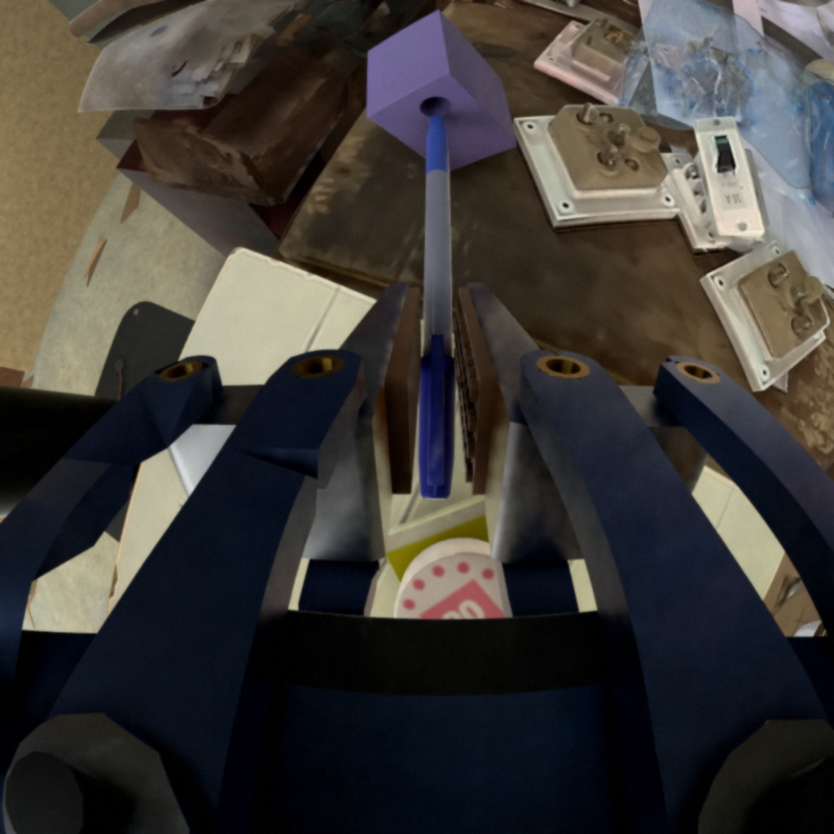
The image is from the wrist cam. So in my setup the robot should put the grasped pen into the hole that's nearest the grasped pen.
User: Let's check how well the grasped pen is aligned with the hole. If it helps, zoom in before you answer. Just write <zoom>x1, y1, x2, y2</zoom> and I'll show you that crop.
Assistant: <zoom>370, 60, 500, 190</zoom>
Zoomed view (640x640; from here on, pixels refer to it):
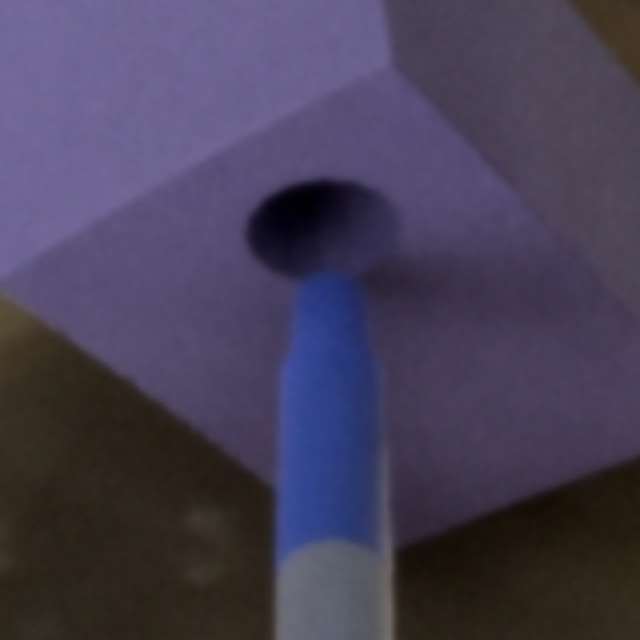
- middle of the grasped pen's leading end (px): (330, 292)
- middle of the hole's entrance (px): (324, 231)
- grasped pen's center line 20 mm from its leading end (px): (332, 434)
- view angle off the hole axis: 44.7°
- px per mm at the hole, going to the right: 12.6
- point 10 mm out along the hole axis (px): (333, 315)
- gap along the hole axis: 3.2 mm

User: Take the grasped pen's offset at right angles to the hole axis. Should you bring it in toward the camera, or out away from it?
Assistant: In toward the camera

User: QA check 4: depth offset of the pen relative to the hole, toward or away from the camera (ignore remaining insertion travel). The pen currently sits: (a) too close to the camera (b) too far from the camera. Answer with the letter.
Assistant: b

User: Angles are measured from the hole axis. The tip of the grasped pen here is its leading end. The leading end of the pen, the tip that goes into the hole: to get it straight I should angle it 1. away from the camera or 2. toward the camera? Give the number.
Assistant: 2

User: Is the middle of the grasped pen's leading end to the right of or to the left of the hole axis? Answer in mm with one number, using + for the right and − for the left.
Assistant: 0.0

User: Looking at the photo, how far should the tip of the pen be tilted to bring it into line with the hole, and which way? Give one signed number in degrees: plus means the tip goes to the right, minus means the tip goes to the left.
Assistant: -2.9°

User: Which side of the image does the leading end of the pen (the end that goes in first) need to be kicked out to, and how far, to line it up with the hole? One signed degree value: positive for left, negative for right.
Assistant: 2.9°
